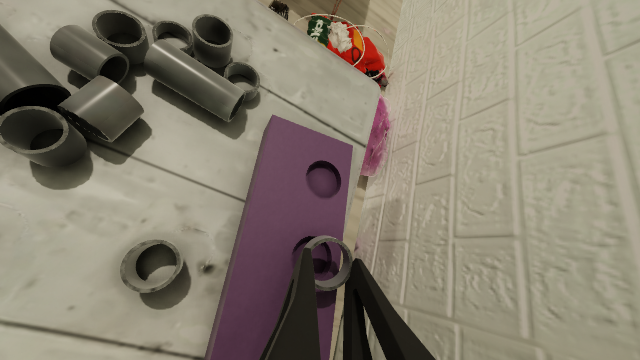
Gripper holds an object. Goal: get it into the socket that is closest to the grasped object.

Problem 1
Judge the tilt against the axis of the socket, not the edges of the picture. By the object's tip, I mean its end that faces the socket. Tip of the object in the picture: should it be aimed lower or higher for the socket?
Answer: lower

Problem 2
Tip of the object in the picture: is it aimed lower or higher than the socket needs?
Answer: higher

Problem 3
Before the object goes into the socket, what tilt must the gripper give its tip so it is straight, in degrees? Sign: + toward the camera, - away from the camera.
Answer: +10°

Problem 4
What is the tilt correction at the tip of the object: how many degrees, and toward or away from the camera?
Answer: 10° toward the camera

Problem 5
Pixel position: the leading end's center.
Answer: (323, 259)

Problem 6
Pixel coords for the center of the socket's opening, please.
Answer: (312, 258)

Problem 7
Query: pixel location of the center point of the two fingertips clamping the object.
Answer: (329, 259)

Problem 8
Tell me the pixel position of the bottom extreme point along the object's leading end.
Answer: (320, 284)

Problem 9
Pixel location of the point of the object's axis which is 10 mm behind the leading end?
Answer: (328, 263)

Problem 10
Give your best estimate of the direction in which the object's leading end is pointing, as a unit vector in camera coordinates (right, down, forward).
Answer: [-0.24, 0.10, 0.96]

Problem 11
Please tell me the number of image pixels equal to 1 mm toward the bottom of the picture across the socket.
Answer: 1.7

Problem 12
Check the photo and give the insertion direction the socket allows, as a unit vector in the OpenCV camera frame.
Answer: [-0.43, 0.25, 0.87]

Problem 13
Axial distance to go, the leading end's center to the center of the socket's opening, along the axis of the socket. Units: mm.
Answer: 16.1 mm

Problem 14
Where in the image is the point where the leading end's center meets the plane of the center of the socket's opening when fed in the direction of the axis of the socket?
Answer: (312, 258)
